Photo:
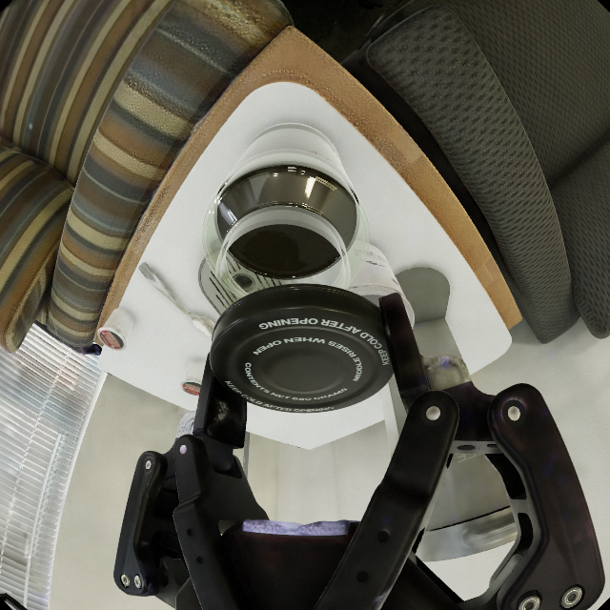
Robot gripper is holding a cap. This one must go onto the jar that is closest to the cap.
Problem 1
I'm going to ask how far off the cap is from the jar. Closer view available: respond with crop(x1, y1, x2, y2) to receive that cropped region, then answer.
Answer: crop(150, 180, 410, 440)
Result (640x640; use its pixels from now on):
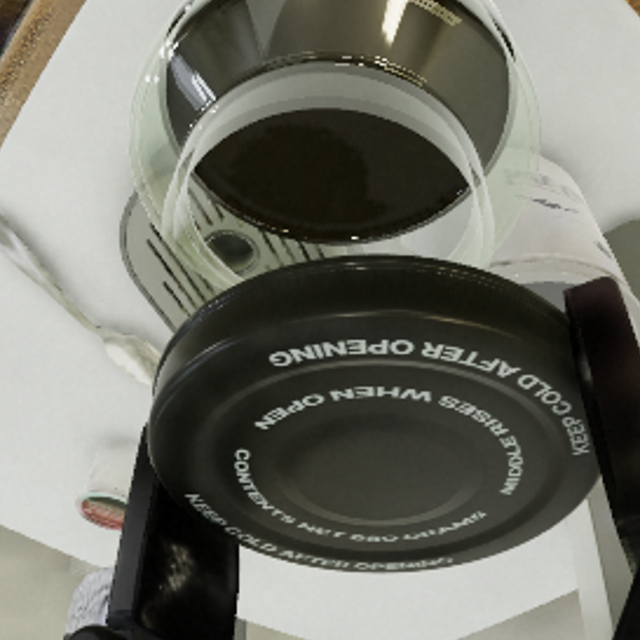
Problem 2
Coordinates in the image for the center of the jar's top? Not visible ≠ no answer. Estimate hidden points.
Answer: (327, 248)
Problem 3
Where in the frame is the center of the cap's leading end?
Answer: (379, 424)
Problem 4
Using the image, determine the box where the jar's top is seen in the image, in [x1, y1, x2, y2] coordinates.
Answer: [161, 96, 495, 362]
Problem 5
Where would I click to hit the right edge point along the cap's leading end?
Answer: (596, 427)
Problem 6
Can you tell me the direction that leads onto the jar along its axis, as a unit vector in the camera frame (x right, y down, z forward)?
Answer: [-0.02, -0.68, 0.73]
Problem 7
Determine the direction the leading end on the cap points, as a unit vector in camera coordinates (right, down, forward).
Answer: [0.00, -0.70, 0.71]
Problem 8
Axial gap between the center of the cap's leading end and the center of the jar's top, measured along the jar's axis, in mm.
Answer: 35.3 mm
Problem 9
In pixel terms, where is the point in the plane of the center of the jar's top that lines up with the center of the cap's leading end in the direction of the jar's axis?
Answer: (375, 272)
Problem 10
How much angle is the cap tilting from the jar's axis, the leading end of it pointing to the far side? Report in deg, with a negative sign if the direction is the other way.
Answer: -2
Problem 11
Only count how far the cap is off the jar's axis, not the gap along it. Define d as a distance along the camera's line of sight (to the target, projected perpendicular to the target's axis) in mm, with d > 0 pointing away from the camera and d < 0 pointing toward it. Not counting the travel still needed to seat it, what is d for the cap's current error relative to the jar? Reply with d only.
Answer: 5.5
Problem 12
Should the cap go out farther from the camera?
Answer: No
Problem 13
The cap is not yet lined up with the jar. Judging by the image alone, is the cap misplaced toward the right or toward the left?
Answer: Toward the right
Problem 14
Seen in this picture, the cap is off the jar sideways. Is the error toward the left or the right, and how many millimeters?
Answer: Toward the right, 8.8 mm
